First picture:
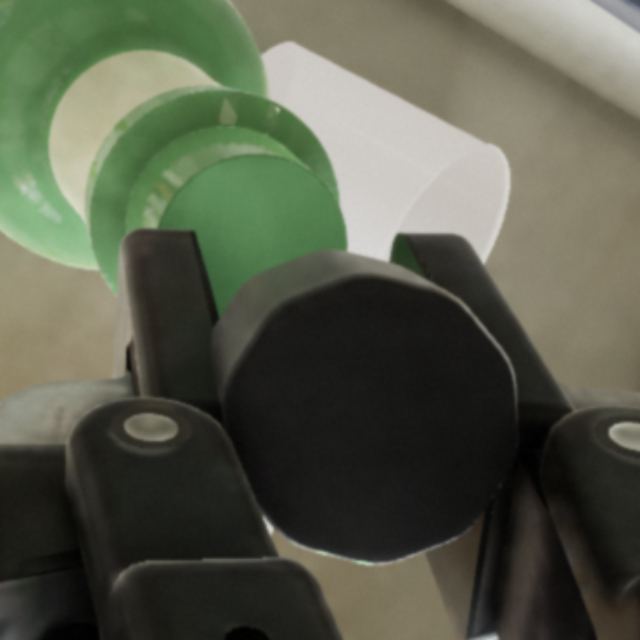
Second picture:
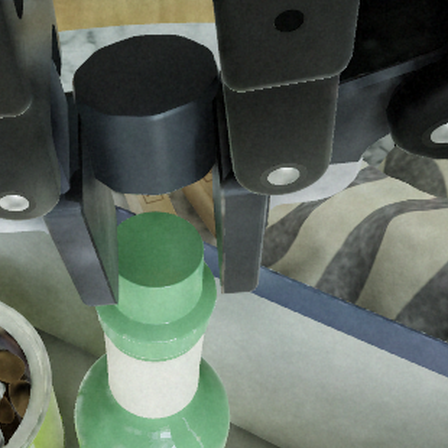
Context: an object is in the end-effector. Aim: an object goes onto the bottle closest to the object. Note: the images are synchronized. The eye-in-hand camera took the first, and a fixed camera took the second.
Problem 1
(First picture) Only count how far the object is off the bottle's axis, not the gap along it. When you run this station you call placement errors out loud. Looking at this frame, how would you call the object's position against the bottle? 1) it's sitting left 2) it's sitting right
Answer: 1
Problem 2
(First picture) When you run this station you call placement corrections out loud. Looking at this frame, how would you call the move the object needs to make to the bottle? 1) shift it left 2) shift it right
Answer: 2
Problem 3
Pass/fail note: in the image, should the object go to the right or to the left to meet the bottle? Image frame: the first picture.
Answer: To the right
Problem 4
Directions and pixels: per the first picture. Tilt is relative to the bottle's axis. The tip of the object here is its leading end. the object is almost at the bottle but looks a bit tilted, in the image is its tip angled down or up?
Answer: its tip is angled down.
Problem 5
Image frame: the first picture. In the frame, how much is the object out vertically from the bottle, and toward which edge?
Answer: 3 mm, toward the bottom edge
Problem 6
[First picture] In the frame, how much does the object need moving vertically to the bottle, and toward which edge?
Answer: 3 mm, toward the top edge
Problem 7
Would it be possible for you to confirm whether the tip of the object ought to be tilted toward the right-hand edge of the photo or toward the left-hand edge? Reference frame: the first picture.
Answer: It ought to be tilted toward the left-hand edge.
